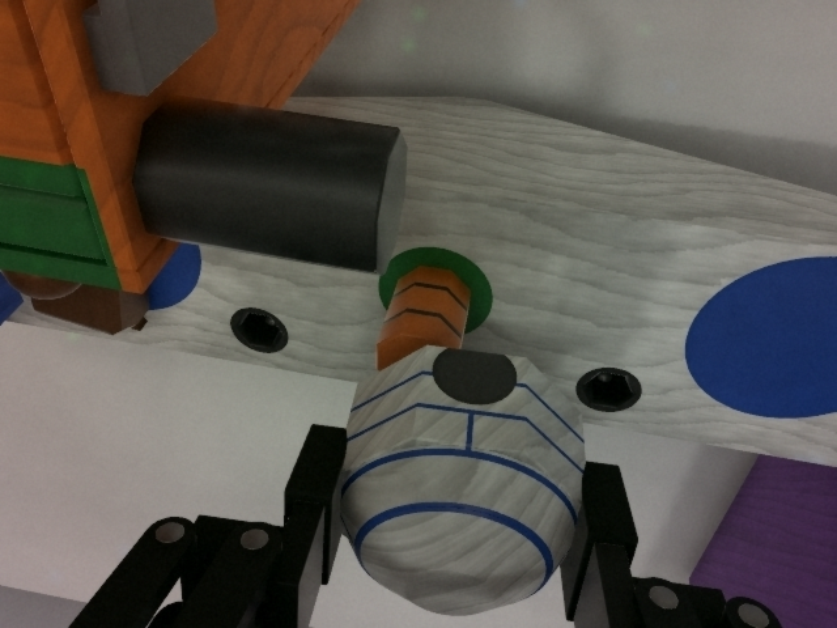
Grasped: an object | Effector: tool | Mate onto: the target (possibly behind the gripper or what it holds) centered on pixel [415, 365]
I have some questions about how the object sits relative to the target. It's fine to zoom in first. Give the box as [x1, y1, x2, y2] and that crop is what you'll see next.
[250, 238, 640, 628]
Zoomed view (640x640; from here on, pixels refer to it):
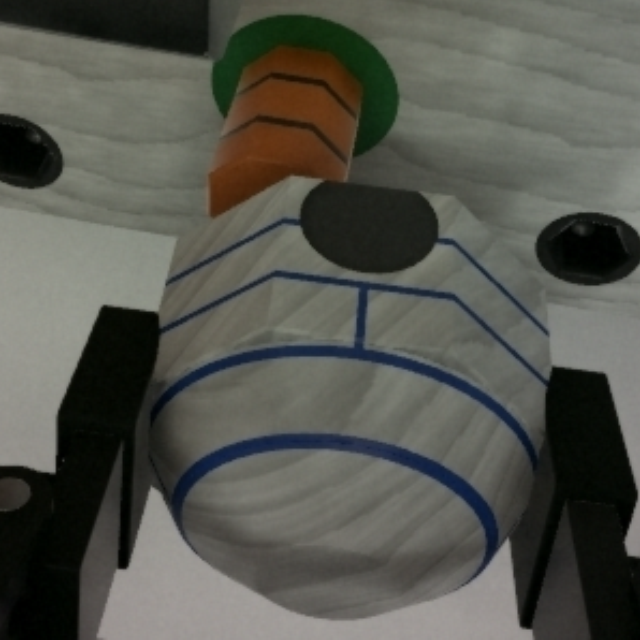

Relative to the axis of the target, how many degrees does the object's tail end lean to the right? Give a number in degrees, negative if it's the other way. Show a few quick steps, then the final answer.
Leading end at [351, 309]
30 mm back along its center line: [328, 575]
If it were straight, that would be at [305, 570]
The difference has a component of 23.1 px to the right
At about 11.5 px/mm, that's 23.1 / 11.5 = 2.0 mm
Its tail end leans asin(2.0 / 30) = 4° that way, so its leading end points to the left
Answer: 4

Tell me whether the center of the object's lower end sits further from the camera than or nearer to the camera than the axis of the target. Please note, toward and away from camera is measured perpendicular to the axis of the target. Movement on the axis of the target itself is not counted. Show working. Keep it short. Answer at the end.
Leading end at [351, 309], target at [271, 209]
Gap along the axis ≈ 9.3 mm
Pushed straight on, it lands at [362, 247]
Its miss has a component of 17.3 px further from the camera
Scale that way ≈ 6.17 px/mm
Offset = 17.3 / 6.17 = 2.8 mm
Answer: Further

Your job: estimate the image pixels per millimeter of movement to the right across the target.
8.9

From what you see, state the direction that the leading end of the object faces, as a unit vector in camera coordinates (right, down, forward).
[0.12, -0.65, 0.75]
